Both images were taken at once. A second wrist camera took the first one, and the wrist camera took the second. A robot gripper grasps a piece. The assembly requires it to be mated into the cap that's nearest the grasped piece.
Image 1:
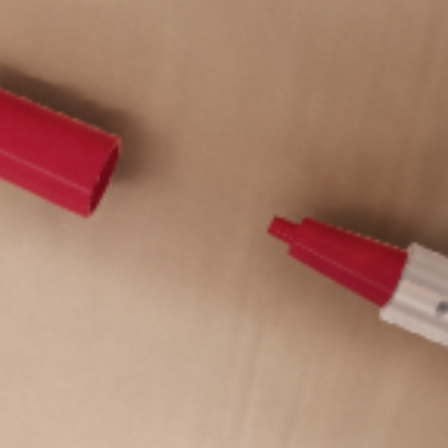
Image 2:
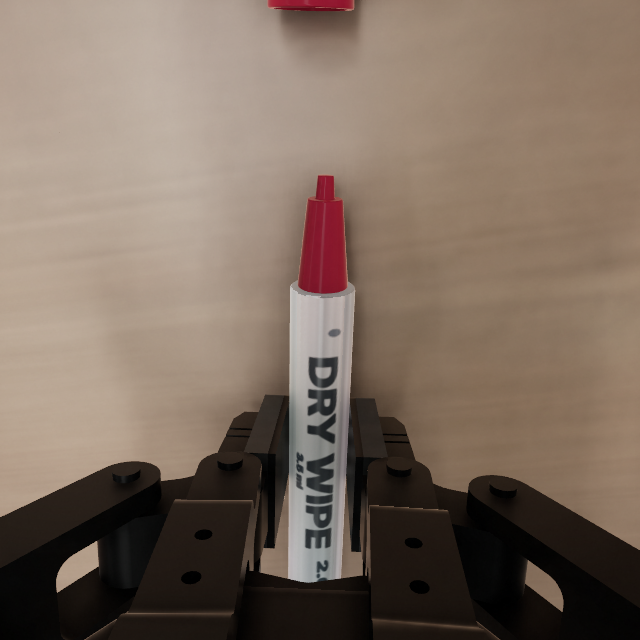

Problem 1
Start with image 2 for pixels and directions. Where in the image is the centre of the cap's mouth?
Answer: [310, 9]
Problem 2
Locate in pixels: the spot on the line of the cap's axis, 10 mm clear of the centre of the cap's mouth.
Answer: [310, 65]
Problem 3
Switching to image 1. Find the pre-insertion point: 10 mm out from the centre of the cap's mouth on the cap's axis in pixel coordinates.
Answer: [153, 199]
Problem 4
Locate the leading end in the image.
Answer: [270, 223]
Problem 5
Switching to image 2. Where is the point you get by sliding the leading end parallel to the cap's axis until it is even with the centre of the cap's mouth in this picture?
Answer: [329, 10]
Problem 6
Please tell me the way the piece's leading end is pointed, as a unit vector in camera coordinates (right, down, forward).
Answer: [0.02, -0.93, -0.36]
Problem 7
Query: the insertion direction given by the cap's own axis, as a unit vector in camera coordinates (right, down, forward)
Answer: [0.02, -0.90, -0.44]
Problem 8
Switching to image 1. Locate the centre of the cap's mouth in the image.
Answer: [104, 178]
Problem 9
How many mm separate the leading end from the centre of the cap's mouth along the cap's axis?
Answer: 32.1 mm
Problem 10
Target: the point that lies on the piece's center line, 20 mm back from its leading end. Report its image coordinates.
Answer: [368, 267]
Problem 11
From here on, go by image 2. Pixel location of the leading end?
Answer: [325, 175]
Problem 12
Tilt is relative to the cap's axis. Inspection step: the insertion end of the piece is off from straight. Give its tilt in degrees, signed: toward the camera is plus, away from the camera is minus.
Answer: -5°
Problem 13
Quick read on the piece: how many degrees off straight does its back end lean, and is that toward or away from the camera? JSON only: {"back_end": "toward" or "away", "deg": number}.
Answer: {"back_end": "toward", "deg": 5}
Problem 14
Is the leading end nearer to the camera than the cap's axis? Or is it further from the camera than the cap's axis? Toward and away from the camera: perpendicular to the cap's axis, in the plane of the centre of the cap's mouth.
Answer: Further
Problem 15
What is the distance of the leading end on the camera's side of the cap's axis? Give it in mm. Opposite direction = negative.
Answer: -2.0
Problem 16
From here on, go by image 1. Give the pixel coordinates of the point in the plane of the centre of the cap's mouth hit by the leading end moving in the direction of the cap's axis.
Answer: [112, 158]
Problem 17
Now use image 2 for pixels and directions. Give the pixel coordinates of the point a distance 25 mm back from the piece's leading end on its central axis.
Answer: [322, 283]
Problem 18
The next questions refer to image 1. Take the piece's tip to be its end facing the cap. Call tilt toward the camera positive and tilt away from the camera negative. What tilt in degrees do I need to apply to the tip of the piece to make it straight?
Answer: +4°
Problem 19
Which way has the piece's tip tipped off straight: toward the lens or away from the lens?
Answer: Away from the lens, by 4°.
